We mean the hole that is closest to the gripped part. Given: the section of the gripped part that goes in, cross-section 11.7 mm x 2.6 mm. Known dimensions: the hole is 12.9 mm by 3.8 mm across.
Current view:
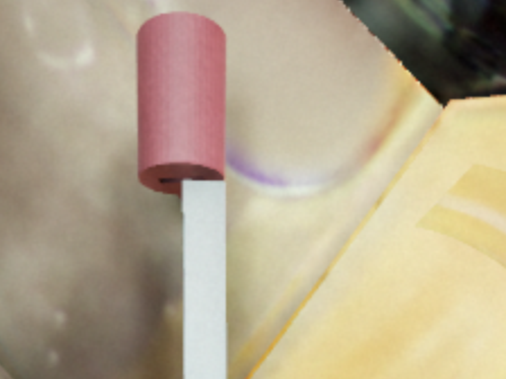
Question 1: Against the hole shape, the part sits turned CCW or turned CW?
CW

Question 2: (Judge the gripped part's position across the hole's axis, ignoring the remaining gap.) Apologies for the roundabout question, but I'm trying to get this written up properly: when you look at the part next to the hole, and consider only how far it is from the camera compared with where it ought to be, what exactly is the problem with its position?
It's too close to the camera

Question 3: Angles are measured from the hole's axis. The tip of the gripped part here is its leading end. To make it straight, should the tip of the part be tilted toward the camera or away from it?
The tip should be tilted 10° toward the camera.

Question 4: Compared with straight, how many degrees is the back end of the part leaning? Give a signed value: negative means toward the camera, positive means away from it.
-10°

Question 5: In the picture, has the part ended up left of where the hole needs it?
No

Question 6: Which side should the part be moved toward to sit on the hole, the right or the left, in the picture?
left
